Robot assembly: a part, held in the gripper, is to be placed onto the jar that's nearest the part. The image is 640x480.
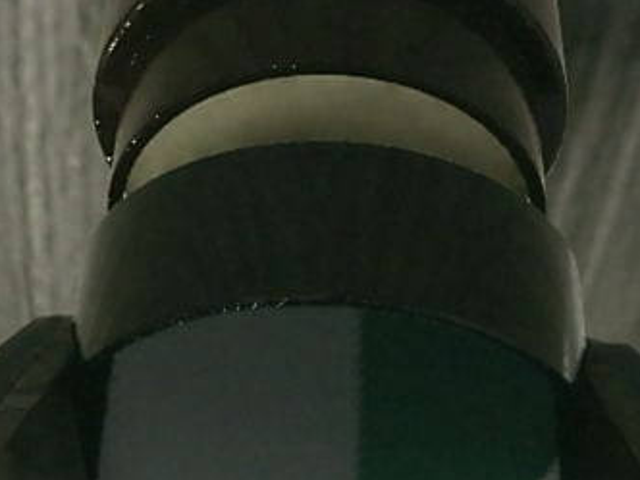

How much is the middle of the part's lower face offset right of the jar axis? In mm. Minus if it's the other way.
+0.4
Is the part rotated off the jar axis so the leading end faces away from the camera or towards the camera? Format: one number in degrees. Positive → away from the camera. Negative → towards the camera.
-5.0
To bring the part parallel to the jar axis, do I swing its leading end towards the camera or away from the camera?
Away
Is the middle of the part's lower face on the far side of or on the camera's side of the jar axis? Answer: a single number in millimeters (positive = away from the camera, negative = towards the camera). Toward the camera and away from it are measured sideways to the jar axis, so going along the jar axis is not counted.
+4.1
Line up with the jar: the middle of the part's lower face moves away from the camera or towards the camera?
Towards
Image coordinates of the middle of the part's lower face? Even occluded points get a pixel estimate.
(326, 299)
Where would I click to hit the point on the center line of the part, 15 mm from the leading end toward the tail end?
(322, 444)
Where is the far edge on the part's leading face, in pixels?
(323, 424)
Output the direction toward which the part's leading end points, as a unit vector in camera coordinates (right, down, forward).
[0.07, -0.78, 0.62]
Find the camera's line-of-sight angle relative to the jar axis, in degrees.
47.8°
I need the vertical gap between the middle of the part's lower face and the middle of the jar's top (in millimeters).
5.3 mm
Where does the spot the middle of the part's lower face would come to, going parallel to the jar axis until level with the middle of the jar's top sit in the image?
(327, 255)
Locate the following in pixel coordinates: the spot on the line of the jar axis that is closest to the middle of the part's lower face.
(323, 269)
